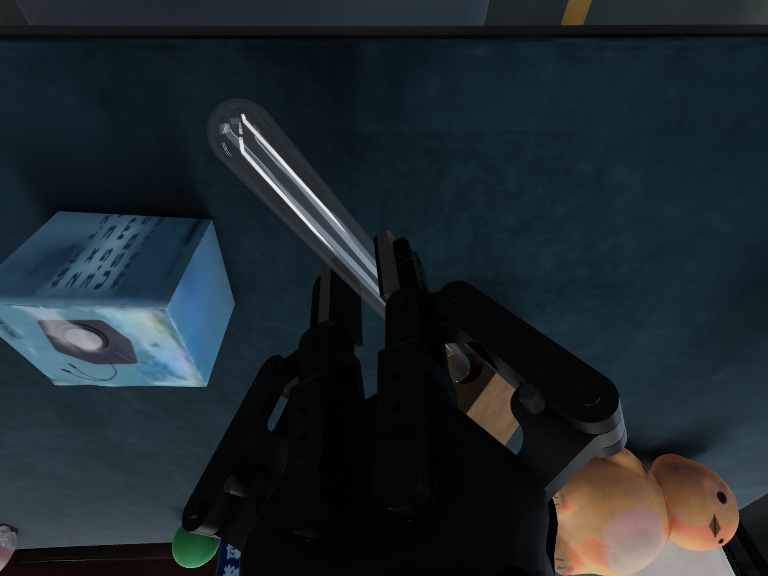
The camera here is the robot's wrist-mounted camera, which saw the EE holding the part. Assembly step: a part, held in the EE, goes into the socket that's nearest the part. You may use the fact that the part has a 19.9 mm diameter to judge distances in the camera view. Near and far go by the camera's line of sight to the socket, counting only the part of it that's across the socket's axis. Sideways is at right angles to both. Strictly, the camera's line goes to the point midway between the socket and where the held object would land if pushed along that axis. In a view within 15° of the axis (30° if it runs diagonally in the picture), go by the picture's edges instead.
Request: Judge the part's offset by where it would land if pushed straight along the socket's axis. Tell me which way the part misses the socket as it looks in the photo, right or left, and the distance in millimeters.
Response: Left, 5.5 millimeters

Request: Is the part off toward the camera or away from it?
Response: toward

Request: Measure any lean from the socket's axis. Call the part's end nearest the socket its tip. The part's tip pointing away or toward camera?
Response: away

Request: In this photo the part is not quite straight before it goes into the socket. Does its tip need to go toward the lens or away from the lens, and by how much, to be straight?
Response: Toward the lens, 10°

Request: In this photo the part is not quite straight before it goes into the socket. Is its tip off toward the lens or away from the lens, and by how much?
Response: Away from the lens, 10°
